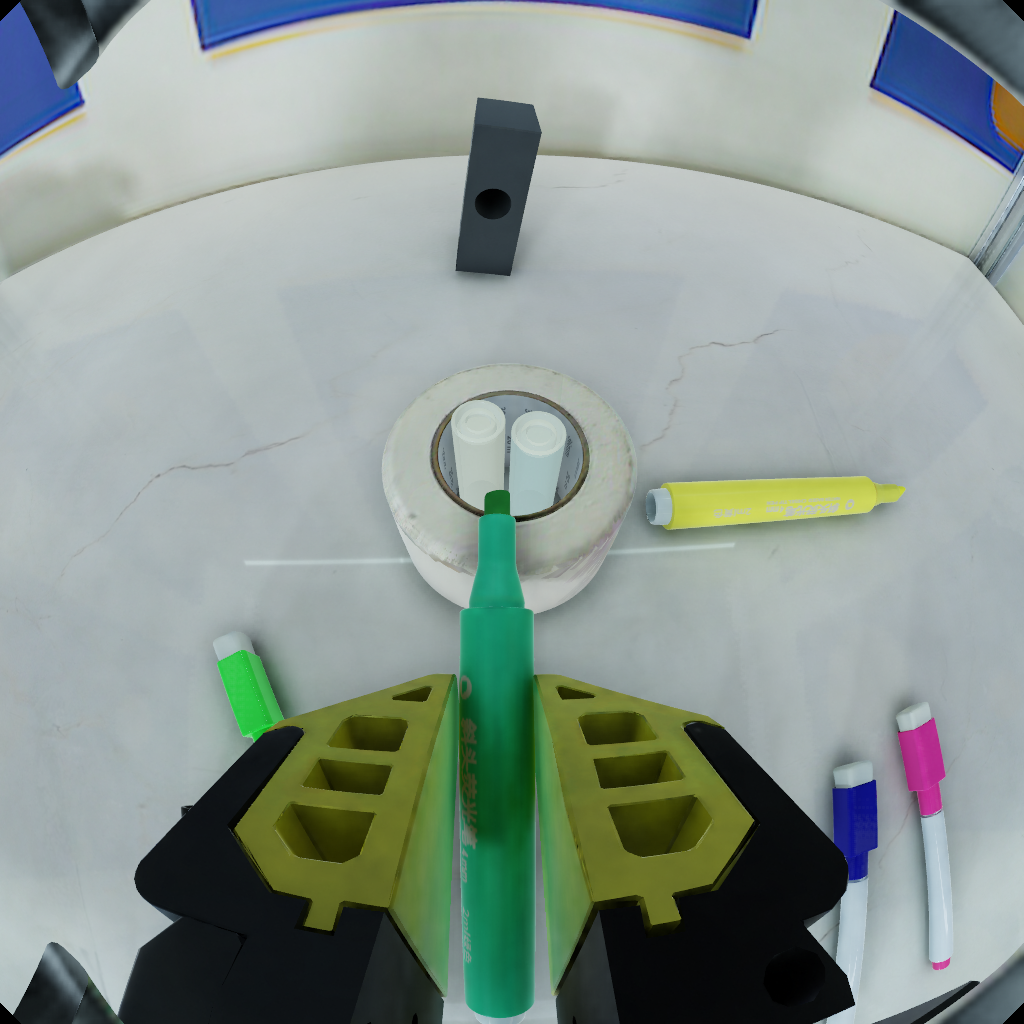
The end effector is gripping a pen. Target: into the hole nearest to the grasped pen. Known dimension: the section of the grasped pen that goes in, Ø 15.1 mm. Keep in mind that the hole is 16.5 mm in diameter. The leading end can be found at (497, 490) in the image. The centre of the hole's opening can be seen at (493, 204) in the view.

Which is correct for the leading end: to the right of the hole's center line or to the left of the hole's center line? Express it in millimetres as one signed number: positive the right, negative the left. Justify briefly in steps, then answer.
Leading end at (497, 490), hole at (493, 204)
Gap along the axis ≈ 157.1 mm
Pushed straight in, it lands at (492, 183)
Its miss has a component of 0.3 px to the left
Scale that way ≈ 2.26 px/mm
Offset = 0.3 / 2.26 = 0.1 mm
Answer: -0.1
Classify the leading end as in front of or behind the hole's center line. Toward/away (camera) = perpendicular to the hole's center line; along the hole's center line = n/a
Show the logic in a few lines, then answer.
Leading end at (497, 490), hole at (493, 204)
Gap along the axis ≈ 157.1 mm
Pushed straight in, it lands at (492, 183)
Its miss has a component of 21.1 px toward the viewer
Scale that way ≈ 1.91 px/mm
Offset = 21.1 / 1.91 = 11.0 mm
Answer: In front
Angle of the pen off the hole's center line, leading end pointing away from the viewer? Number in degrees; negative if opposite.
-10
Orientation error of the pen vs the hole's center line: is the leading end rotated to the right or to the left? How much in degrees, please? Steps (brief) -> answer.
Leading end at (497, 490)
50 mm back along its center line: (497, 726)
If it were straight, that would be at (504, 728)
The difference has a component of 7.0 px to the left
At about 5.24 px/mm, that's 7.0 / 5.24 = 1.3 mm
Its rear end leans asin(1.3 / 50) = 1° that way, so its leading end points to the right
Answer: 1 degree right
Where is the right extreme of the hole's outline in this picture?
(511, 203)
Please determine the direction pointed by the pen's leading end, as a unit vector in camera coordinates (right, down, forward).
[0.00, -0.95, 0.30]
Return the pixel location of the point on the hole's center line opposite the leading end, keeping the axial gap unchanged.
(498, 513)
